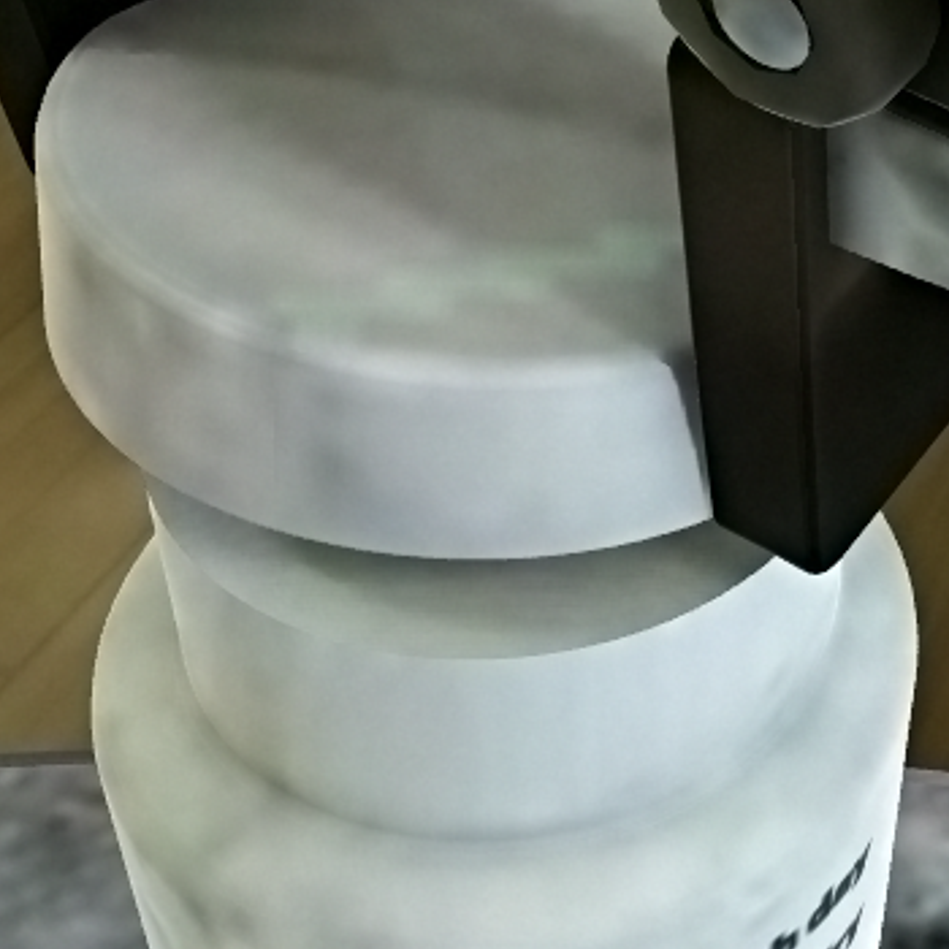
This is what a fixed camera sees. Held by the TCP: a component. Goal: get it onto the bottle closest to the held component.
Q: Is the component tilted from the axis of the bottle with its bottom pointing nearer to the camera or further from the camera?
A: nearer
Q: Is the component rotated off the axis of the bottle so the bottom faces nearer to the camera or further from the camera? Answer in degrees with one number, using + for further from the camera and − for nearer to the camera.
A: -5
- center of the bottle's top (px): (515,390)
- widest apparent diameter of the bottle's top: 716 px
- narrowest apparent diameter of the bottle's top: 474 px
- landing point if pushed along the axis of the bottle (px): (496,342)
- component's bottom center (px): (493,295)
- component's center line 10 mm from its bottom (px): (503,160)
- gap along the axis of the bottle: 4.0 mm
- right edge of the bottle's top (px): (853,365)
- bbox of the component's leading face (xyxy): [48, 93, 877, 565]
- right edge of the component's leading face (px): (875,300)
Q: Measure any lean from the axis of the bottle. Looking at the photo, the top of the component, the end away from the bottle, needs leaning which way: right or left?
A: left
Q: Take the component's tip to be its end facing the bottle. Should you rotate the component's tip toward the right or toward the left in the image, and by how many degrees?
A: Toward the right, 6°
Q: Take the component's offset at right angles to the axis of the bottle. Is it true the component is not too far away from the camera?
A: No
